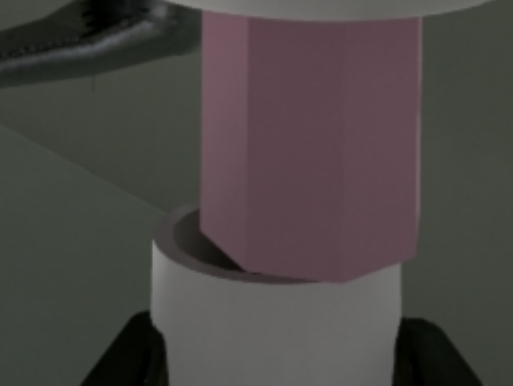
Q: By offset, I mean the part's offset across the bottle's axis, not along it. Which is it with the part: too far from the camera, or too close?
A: Too far from the camera, 11.7 mm.

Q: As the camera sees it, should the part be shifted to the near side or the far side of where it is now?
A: the near side

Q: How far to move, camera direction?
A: 11.7 mm toward the camera.

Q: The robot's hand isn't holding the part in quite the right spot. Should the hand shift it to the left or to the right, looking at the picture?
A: It should shift it to the right.

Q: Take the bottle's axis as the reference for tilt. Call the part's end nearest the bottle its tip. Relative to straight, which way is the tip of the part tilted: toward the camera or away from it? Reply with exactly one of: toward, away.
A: away

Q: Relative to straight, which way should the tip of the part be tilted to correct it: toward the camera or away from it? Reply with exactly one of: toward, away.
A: toward

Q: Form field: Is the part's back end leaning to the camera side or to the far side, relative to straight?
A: The back end leans 7.1° to the camera side.
